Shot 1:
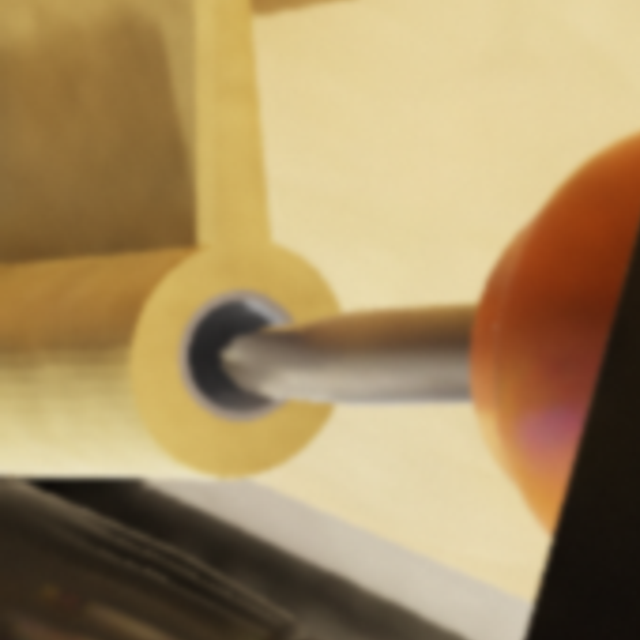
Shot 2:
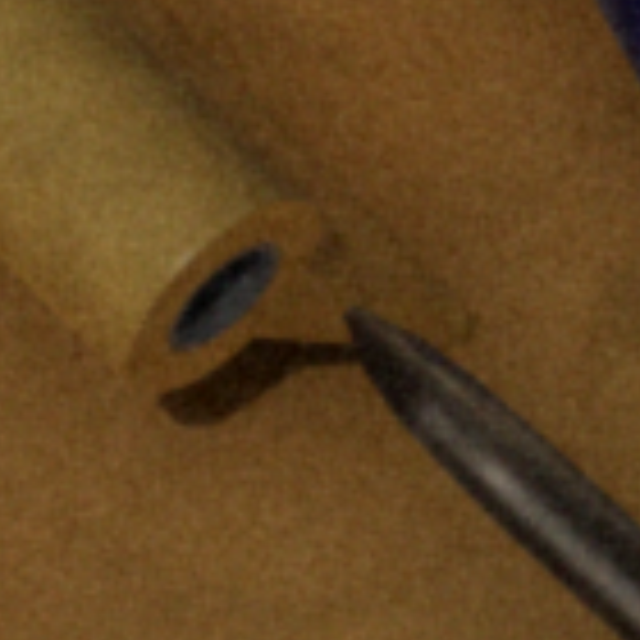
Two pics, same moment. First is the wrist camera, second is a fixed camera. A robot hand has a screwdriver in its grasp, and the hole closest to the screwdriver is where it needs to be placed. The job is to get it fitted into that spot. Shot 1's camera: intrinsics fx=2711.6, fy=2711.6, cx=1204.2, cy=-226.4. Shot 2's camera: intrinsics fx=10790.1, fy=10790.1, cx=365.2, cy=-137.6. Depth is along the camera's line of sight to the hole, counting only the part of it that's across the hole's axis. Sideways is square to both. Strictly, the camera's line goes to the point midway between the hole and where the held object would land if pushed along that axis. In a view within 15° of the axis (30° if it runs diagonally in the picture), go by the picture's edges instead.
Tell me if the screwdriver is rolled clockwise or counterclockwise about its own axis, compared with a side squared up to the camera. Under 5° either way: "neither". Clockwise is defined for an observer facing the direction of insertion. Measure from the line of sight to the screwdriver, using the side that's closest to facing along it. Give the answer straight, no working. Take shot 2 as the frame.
counterclockwise

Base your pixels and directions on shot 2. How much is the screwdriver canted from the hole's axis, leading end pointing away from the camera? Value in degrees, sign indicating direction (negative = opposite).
0.8
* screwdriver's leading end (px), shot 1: [226, 358]
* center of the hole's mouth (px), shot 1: [242, 357]
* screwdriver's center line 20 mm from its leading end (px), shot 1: [399, 357]
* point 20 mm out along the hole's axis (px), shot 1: [408, 351]
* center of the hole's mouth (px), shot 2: [223, 297]
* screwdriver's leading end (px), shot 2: [349, 311]
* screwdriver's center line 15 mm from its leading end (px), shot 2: [512, 473]
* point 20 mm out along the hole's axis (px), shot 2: [441, 513]
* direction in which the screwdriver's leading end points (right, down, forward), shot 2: [-0.65, -0.63, 0.42]
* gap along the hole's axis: 6.9 mm
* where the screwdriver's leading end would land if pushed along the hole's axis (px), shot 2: [274, 237]
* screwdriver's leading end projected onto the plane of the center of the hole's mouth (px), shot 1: [172, 360]

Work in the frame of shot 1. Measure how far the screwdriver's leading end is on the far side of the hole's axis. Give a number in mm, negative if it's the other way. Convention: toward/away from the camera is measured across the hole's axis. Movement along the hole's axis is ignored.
-4.9

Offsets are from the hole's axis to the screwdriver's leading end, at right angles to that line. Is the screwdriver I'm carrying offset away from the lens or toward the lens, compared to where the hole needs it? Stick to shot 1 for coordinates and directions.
It's offset toward the lens.
